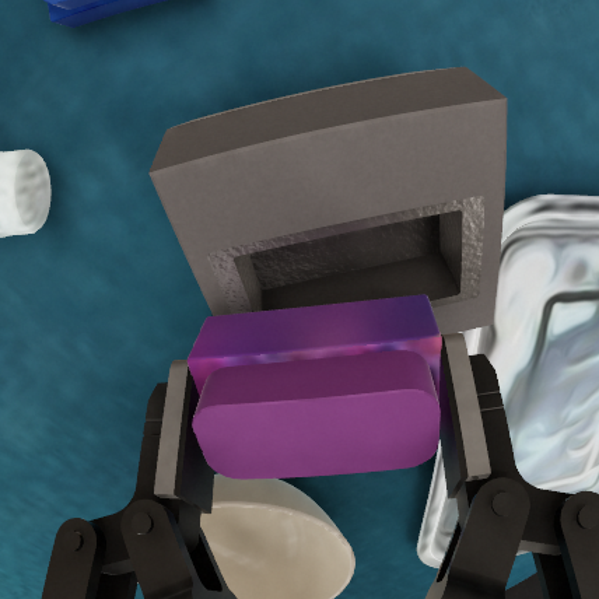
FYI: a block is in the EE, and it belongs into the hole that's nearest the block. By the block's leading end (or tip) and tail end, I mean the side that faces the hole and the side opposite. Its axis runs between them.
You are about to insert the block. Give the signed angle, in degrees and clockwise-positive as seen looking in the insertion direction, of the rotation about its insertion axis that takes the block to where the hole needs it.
-4°
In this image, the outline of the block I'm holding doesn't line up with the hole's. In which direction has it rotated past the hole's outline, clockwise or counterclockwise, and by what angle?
Clockwise, 4°.
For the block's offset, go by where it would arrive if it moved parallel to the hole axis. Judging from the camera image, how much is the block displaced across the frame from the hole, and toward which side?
14 mm toward the left
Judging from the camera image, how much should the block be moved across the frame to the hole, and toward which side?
14 mm toward the right
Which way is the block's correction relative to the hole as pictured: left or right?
Right
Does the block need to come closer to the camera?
Yes.
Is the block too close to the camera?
No.
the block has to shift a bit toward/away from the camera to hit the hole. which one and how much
toward, 13 mm
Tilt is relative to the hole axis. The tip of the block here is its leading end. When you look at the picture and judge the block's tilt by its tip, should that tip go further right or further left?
The tip should go further left.
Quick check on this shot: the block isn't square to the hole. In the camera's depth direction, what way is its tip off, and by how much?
Away from the camera, 15°
